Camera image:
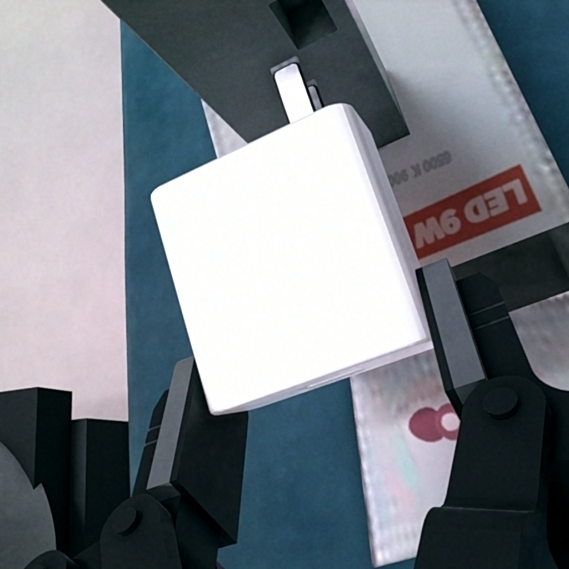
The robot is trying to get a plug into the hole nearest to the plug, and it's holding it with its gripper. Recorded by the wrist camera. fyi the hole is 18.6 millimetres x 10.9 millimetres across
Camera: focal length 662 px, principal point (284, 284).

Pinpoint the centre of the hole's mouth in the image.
(304, 17)
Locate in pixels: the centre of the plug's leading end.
(293, 74)
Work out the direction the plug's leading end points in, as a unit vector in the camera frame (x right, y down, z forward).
[-0.30, -0.93, 0.23]
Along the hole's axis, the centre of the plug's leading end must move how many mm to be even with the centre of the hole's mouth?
12.4 mm
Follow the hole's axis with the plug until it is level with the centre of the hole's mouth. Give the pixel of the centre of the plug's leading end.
(279, 32)
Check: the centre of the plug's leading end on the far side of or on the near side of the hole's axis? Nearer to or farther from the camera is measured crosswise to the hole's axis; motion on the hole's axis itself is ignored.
Far side
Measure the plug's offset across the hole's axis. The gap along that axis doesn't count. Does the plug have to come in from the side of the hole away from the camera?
Yes
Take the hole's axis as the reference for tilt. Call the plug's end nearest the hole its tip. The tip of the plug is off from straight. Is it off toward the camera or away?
toward
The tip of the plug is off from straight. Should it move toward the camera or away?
away
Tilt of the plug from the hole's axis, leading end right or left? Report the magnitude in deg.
Left, 1 degree
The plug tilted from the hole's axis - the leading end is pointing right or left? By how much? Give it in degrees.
Left, 1 degree
